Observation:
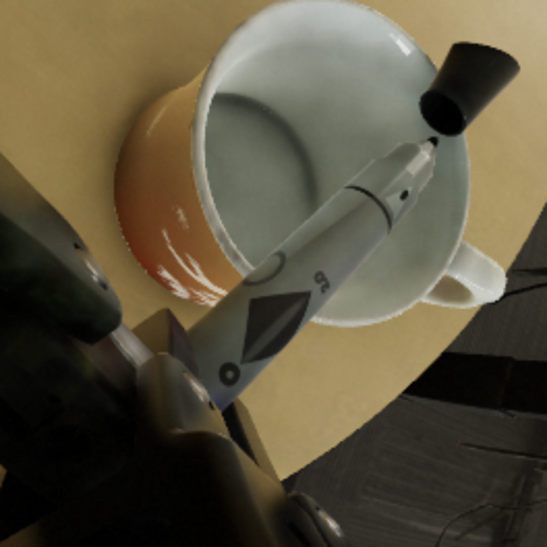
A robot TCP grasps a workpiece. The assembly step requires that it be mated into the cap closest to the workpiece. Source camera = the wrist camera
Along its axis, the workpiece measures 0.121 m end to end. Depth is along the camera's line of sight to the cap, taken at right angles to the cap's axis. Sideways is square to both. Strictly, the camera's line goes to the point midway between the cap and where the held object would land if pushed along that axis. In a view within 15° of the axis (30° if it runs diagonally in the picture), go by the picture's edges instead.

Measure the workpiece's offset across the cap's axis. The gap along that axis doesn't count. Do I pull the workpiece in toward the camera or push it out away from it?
Push it out away from the camera, 3.6 mm.

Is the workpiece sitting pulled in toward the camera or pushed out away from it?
Pulled in toward the camera, 3.6 mm.

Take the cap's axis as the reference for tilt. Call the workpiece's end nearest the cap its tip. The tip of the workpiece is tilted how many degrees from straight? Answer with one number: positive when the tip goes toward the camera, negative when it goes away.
-6°

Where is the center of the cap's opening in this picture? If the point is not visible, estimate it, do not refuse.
[442, 113]

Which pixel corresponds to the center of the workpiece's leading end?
[438, 136]

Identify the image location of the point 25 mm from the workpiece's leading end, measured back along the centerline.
[389, 186]

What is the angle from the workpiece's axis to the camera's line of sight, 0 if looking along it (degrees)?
42

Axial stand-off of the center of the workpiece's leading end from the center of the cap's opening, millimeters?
10.6 mm

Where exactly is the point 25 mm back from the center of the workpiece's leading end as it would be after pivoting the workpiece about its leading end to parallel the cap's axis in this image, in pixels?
[385, 190]

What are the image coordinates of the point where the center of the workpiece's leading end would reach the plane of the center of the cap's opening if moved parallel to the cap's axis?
[457, 116]
